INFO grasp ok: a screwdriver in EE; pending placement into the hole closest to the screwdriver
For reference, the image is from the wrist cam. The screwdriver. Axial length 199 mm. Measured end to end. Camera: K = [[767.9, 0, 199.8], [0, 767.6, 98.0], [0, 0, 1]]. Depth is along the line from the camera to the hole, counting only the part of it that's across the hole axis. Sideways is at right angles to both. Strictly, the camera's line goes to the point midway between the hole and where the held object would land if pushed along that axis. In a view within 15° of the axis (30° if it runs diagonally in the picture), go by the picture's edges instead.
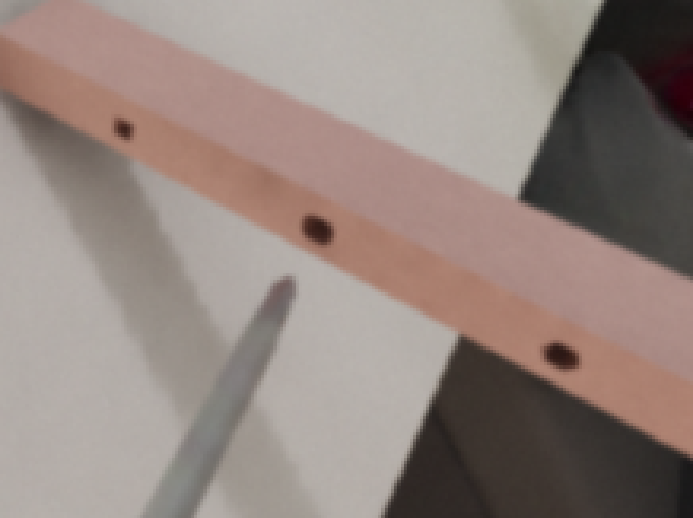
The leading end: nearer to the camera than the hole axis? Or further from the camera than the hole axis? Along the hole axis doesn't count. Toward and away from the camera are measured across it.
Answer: further
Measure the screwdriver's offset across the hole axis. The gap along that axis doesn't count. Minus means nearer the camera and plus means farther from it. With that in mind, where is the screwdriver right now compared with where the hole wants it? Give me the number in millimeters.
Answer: +3.6 mm
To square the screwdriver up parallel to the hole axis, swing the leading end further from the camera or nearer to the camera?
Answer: nearer
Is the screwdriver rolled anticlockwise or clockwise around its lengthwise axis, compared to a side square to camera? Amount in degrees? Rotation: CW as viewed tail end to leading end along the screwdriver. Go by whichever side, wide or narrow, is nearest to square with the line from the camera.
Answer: Can't tell exactly from this view: somewhere between 7 deg clockwise and 29 deg anticlockwise. A closer look or another angle would help.
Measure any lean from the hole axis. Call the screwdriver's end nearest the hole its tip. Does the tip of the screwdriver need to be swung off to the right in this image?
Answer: Yes.
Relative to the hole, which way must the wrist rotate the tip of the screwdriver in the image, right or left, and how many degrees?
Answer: Right, 5 degrees
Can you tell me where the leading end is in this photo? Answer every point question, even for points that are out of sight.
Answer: (291, 279)
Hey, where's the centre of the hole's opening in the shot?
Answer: (317, 230)
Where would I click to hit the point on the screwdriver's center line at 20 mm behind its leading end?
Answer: (251, 355)
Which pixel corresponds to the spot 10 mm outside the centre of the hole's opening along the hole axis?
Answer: (293, 264)
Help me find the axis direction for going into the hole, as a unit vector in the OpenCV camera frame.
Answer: [0.53, -0.47, 0.71]
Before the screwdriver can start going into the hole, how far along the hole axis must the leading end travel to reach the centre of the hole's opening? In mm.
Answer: 10.0 mm
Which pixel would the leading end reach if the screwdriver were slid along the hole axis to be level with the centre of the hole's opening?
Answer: (315, 245)
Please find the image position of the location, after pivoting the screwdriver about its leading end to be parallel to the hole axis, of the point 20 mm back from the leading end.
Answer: (235, 359)
